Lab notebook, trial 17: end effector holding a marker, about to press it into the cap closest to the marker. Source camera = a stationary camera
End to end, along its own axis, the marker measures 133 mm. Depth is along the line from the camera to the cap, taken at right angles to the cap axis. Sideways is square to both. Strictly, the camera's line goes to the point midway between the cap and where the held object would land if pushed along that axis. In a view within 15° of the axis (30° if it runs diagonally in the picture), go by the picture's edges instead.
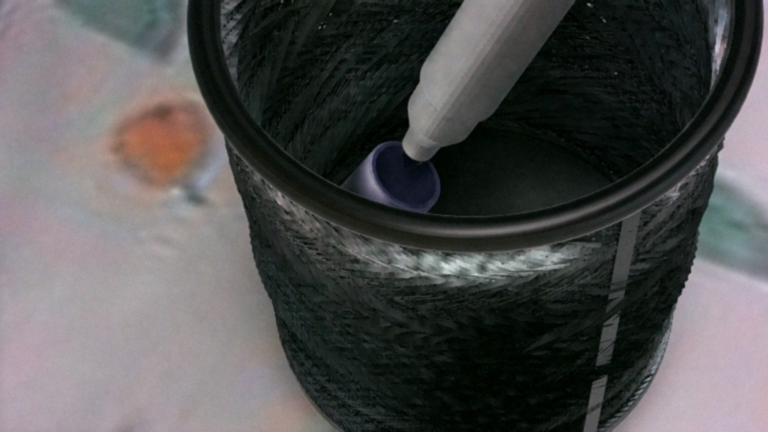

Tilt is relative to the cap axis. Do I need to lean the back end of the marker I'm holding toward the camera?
No.

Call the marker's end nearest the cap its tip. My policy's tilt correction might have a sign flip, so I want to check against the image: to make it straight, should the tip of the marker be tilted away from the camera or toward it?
The tip should be tilted toward the camera.

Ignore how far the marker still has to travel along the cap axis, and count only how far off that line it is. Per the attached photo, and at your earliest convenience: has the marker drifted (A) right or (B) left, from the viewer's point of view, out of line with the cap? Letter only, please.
B

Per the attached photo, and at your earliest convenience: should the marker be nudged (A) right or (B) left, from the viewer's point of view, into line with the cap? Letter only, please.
A

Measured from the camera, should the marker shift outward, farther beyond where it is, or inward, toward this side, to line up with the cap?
Outward

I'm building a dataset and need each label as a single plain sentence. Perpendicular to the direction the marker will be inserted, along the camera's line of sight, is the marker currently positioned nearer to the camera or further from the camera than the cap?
It is positioned nearer to the camera.

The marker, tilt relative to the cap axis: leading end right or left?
Right

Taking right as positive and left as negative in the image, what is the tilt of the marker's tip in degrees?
6°

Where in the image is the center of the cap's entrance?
(405, 175)

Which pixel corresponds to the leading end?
(406, 163)

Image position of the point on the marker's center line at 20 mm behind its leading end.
(446, 106)

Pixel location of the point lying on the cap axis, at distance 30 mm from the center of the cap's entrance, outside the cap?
(487, 90)

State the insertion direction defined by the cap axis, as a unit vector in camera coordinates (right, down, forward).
[-0.49, 0.50, 0.72]

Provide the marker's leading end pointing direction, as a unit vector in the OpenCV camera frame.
[-0.35, 0.50, 0.79]

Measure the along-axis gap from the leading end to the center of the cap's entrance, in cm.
0.35

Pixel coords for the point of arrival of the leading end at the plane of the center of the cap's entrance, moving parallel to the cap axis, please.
(397, 173)
